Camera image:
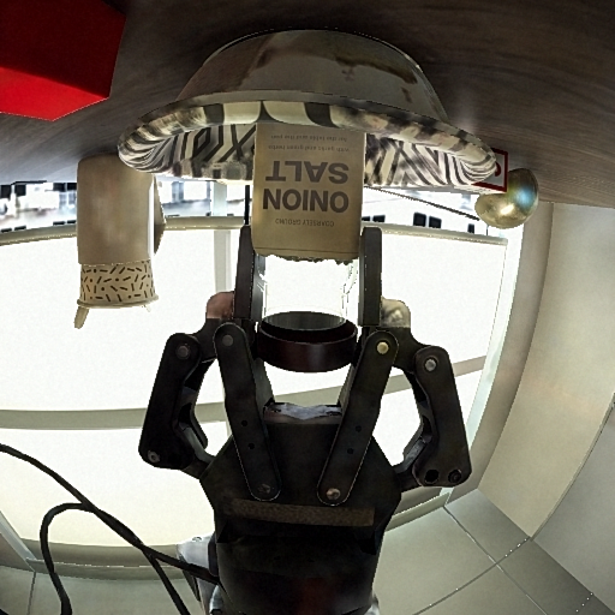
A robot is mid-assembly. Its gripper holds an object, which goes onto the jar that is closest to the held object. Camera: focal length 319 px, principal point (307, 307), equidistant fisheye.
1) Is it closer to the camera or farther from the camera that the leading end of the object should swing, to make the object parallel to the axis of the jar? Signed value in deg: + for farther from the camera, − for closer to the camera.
0

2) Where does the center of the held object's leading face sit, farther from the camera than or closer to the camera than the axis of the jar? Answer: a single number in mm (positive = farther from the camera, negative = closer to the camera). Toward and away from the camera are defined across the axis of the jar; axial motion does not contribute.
-5.4

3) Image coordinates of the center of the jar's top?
(303, 315)

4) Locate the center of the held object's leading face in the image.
(307, 325)

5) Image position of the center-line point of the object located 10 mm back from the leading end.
(306, 346)

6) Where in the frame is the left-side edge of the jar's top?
(260, 313)

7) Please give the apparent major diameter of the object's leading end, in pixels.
101 px

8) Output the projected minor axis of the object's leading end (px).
34 px

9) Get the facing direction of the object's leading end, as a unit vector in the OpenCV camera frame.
[0.05, -0.96, -0.27]

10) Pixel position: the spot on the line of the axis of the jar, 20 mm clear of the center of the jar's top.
(301, 356)

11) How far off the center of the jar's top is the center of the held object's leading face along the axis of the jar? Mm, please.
2.4 mm

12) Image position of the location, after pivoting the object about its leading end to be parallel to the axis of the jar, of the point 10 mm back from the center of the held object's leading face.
(306, 346)

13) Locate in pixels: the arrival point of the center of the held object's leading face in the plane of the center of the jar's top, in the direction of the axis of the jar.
(307, 319)

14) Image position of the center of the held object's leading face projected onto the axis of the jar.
(303, 321)
